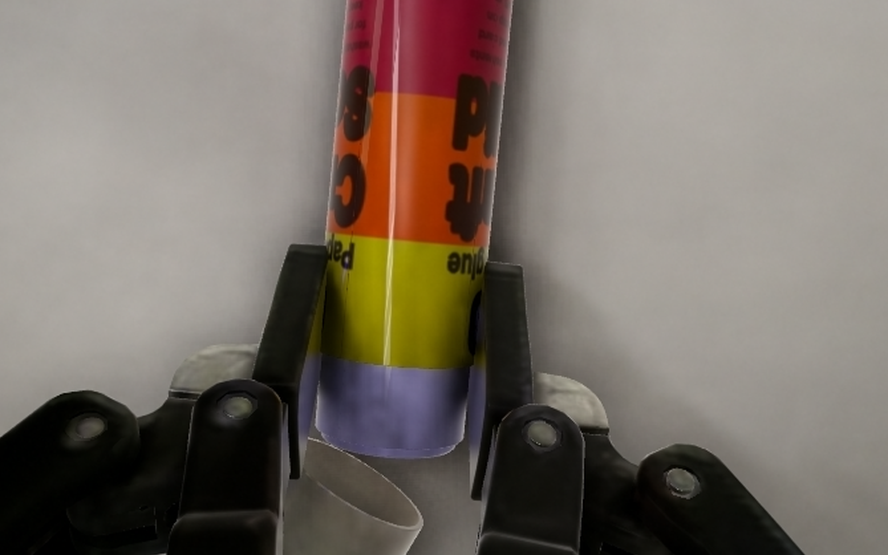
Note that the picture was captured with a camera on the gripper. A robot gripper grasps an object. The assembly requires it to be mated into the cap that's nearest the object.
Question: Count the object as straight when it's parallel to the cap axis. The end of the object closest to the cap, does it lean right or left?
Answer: It leans right.
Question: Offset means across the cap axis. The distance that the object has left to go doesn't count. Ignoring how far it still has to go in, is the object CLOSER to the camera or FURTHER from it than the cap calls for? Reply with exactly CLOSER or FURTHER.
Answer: FURTHER
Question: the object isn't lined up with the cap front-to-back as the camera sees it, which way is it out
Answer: back, away from the camera
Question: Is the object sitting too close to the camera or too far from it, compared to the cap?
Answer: Too far
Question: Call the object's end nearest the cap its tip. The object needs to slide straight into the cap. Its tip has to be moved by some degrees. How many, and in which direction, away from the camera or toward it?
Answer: 3 degrees, toward the camera.
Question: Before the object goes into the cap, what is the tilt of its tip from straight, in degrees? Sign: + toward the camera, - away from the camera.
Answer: -3°
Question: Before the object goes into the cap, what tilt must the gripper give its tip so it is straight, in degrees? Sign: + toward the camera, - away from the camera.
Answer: +3°
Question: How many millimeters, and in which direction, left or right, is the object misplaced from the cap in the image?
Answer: 1 mm, right
